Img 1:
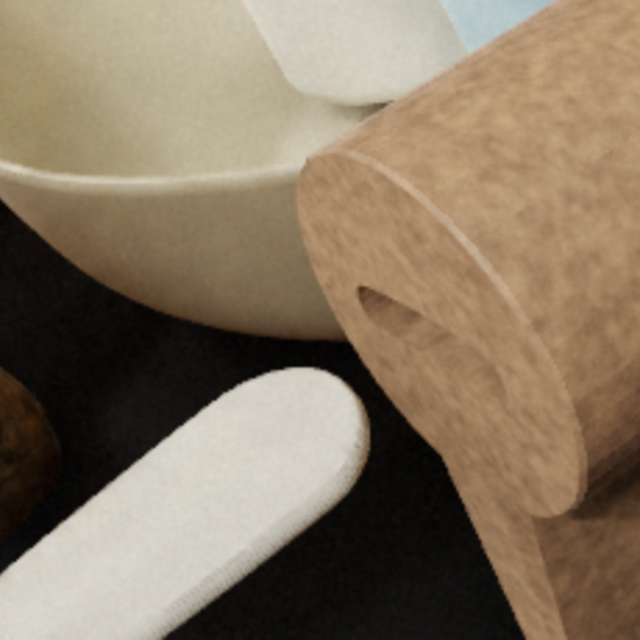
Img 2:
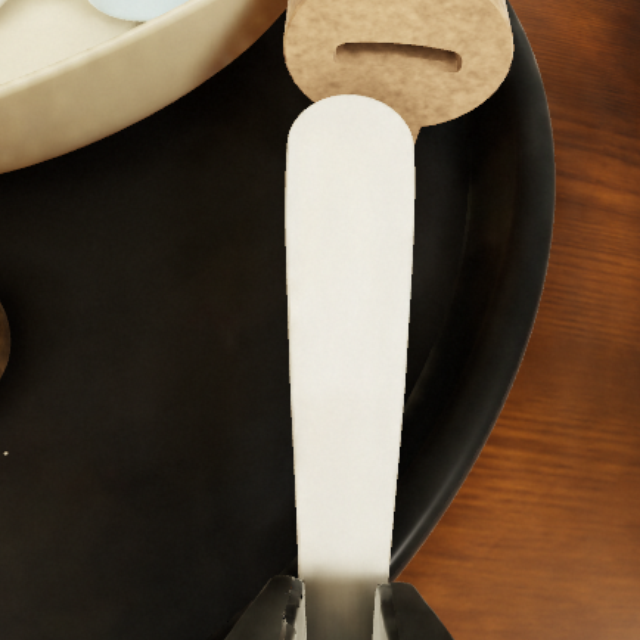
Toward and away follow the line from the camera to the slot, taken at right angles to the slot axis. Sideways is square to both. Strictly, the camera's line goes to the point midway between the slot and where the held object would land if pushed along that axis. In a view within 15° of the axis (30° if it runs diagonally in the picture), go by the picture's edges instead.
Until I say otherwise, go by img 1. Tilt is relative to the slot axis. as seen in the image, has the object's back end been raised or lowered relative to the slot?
it's been lowered.
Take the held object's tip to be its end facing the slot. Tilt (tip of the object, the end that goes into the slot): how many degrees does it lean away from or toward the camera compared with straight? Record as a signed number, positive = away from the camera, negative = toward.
-3°
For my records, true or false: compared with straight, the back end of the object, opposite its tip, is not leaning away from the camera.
False
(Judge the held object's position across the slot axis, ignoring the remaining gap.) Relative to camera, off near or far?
Far
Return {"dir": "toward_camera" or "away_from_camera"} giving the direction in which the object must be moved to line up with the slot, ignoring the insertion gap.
{"dir": "toward_camera"}
